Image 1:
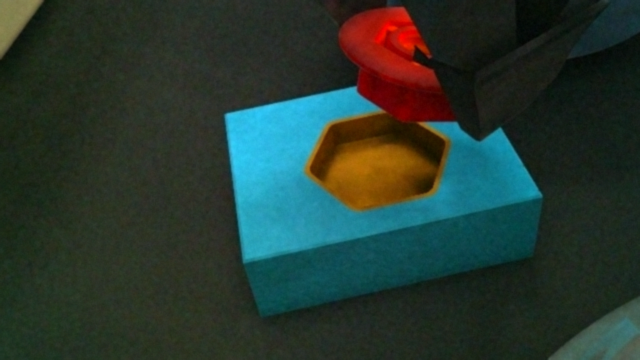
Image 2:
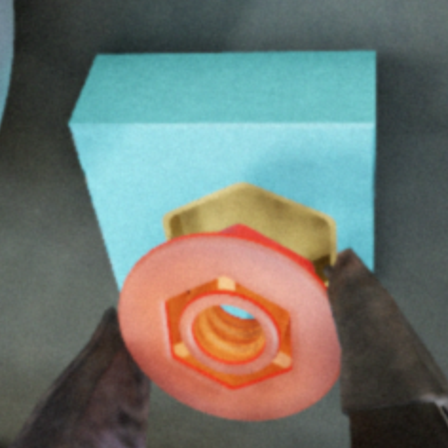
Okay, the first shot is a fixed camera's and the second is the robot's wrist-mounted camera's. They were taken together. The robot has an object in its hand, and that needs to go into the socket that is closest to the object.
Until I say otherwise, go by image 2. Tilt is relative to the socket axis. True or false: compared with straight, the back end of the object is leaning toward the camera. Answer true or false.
true
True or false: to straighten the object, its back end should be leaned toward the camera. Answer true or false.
false
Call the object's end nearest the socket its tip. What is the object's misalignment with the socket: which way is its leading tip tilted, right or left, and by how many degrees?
Right, 7 degrees
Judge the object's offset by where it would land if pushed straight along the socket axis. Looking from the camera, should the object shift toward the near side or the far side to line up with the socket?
Far side
